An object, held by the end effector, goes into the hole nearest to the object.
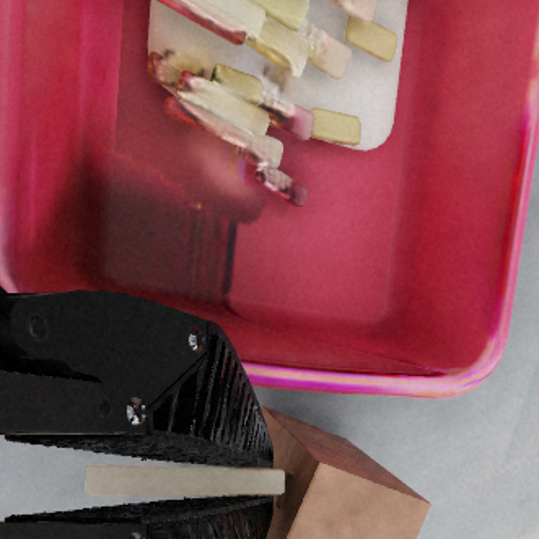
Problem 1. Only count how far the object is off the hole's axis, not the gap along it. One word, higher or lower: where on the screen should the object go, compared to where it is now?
lower
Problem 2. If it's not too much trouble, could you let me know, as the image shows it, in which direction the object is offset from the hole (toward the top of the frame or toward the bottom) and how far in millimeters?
Toward the top of the frame, 1.9 mm
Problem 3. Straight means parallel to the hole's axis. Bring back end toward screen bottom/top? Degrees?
Toward screen top, 19.0°
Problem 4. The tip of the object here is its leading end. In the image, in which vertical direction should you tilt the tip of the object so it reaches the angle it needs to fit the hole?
Down
